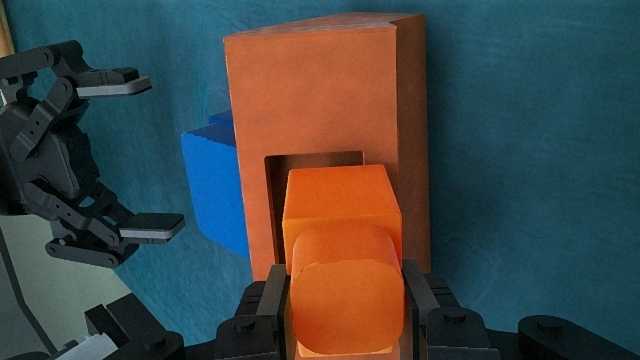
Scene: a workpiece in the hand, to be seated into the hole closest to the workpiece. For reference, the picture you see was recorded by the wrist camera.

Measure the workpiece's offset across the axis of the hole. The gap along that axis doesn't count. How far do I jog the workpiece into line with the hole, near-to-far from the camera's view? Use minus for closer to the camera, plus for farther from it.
-2 mm

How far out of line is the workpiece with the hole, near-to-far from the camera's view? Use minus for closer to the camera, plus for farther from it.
+2 mm

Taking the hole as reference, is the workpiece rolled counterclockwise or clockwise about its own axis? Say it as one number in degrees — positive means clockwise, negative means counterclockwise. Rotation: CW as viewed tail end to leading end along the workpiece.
1

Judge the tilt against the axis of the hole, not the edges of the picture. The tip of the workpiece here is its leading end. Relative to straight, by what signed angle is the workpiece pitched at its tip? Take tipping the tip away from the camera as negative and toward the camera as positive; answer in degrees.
+2°

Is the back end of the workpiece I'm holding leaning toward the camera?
No.

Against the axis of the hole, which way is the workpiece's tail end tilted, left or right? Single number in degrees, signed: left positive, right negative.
-1

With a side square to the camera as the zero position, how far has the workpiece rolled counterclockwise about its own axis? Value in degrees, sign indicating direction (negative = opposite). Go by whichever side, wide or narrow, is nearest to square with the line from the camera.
-2
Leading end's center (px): [340, 249]
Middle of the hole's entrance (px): [319, 239]
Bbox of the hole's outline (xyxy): [263, 150, 370, 318]
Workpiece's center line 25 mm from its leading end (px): [343, 289]
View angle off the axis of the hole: 26°
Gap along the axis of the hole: 4 mm
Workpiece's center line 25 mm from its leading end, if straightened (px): [341, 286]
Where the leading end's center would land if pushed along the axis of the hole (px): [340, 243]
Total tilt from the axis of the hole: 3°
